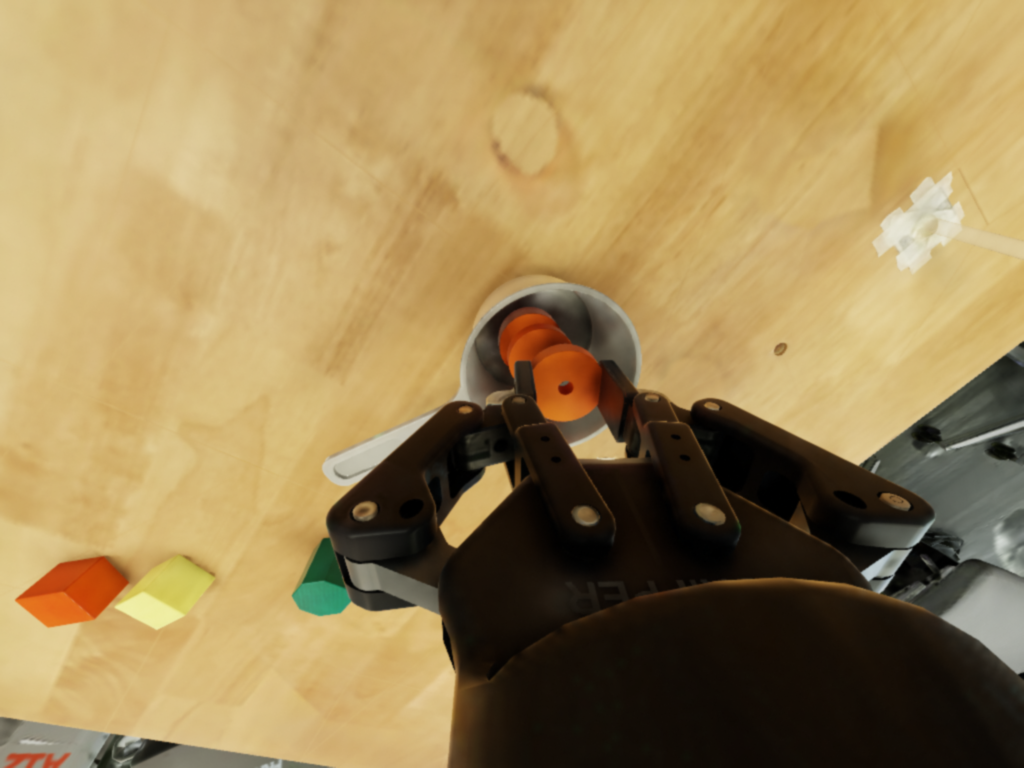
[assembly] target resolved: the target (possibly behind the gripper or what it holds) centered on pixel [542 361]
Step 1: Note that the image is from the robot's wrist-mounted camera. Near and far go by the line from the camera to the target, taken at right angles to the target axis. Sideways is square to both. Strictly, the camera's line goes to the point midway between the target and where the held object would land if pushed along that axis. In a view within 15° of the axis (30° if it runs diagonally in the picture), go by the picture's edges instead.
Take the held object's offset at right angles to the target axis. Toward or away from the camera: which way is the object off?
Away from the camera
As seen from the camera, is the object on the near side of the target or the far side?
far
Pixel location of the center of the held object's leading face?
(562, 379)
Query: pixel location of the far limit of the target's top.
(555, 387)
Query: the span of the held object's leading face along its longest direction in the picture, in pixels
75
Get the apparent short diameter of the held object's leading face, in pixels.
67
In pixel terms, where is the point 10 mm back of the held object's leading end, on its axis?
(565, 388)
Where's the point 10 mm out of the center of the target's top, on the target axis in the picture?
(545, 368)
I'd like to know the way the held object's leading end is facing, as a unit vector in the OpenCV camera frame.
[-0.03, -0.43, 0.90]
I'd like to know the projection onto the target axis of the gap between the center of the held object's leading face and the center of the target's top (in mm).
22.0
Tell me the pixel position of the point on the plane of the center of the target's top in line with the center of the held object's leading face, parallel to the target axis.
(553, 362)
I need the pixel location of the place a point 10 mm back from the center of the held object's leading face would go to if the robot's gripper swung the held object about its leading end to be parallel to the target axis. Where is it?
(567, 388)
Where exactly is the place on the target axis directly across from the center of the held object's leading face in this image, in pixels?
(550, 378)
